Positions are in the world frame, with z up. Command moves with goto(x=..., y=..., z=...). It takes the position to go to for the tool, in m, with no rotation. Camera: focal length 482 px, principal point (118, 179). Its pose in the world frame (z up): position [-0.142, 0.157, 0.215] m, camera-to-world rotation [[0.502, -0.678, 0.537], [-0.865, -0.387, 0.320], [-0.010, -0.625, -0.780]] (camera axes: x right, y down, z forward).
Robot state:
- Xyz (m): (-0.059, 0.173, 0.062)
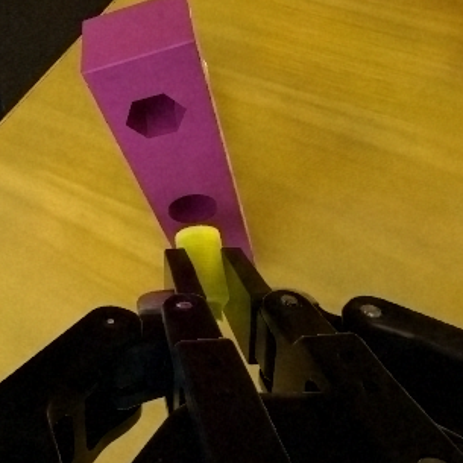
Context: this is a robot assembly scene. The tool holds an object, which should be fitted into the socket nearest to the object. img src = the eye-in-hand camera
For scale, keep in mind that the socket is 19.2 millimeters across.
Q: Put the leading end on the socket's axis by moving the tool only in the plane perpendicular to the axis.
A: goto(x=-0.059, y=0.173, z=0.060)
